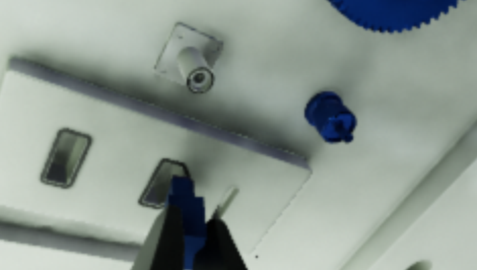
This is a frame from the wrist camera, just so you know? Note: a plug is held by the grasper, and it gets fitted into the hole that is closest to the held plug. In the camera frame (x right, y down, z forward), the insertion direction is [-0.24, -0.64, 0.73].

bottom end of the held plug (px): [179, 191]
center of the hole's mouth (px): [165, 185]
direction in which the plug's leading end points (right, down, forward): [-0.05, -0.78, 0.62]
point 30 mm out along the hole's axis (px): [183, 244]
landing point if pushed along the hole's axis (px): [176, 183]
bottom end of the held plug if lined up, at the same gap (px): [168, 193]

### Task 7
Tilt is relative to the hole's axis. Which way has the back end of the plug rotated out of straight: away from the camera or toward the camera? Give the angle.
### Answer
Away from the camera, 8°

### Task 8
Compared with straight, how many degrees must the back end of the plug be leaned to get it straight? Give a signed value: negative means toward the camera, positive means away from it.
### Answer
-8°
